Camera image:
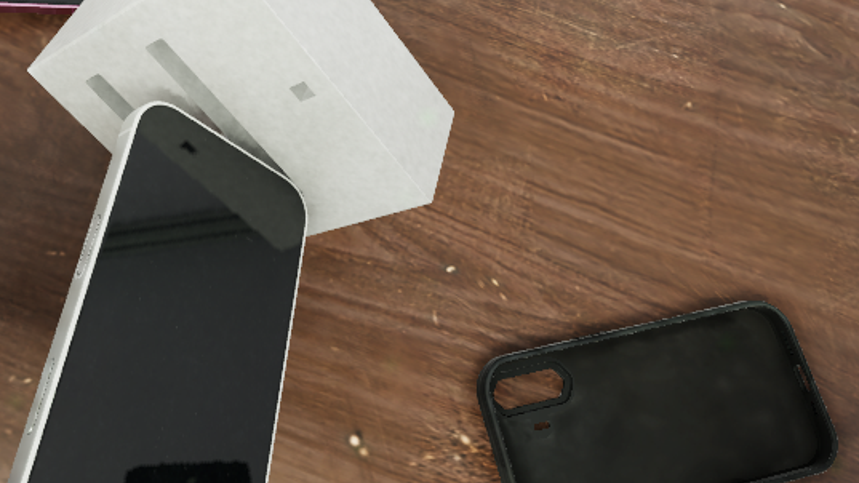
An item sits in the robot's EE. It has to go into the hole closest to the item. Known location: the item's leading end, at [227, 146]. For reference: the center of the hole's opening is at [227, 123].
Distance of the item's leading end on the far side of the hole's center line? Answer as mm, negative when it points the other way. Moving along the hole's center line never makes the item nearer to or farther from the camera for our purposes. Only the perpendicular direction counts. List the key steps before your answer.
Leading end at [227, 146], hole at [227, 123]
Gap along the axis ≈ 7.1 mm
Pushed straight in, it lands at [235, 131]
Its miss has a component of 3.6 px away from the camera
Scale that way ≈ 2.02 px/mm
Offset = 3.6 / 2.02 = 1.8 mm
=> 1.8
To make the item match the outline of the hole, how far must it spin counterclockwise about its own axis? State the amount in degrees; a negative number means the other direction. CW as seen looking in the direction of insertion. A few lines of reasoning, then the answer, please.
Across its leading end, its midline runs from [156, 101] to [291, 187]
Matched to the hole, that would run from [161, 98] to [287, 188]
So it's rolled about 4° counterclockwise
=> -4
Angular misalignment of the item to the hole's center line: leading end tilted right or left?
Left
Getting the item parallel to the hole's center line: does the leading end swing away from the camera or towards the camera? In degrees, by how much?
Away, 7°
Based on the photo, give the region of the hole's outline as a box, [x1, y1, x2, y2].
[143, 37, 304, 199]
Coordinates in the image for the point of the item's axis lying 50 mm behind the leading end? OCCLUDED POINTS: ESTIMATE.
[194, 289]
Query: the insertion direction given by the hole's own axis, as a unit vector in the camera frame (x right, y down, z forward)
[0.33, -0.68, 0.65]
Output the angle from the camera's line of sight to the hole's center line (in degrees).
49°
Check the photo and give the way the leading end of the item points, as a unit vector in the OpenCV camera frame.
[0.17, -0.82, 0.55]
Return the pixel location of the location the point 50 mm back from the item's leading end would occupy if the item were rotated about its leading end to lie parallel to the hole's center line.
[166, 268]
